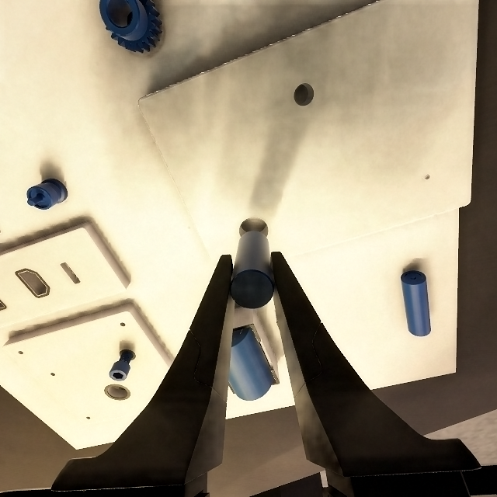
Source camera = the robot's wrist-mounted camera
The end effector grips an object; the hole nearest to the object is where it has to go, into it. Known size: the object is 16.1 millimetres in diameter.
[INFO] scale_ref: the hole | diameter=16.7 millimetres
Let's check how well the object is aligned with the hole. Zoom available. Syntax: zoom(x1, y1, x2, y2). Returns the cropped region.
zoom(190, 180, 350, 340)
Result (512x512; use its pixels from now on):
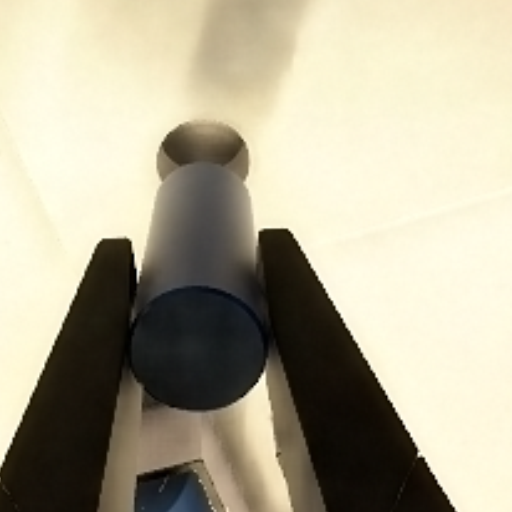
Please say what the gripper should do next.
Swing the object's tail end 9 deg farther from the camera, pivoting on its leading end. Then slide it straight in.
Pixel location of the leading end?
(202,208)
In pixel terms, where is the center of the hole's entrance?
(203,162)
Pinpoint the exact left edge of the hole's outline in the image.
(156,164)
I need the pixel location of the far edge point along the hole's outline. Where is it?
(204,204)
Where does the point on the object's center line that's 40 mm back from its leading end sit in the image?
(198,316)
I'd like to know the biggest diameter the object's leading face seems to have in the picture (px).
98 px
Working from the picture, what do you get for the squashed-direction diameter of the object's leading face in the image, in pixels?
92 px
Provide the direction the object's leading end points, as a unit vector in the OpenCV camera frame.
[0.03, -0.34, 0.94]
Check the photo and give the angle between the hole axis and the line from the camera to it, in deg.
25 deg
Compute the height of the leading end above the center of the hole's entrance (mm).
18 mm
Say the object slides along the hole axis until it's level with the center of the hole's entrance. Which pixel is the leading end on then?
(201,162)
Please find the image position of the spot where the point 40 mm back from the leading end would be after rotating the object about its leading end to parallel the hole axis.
(208,358)
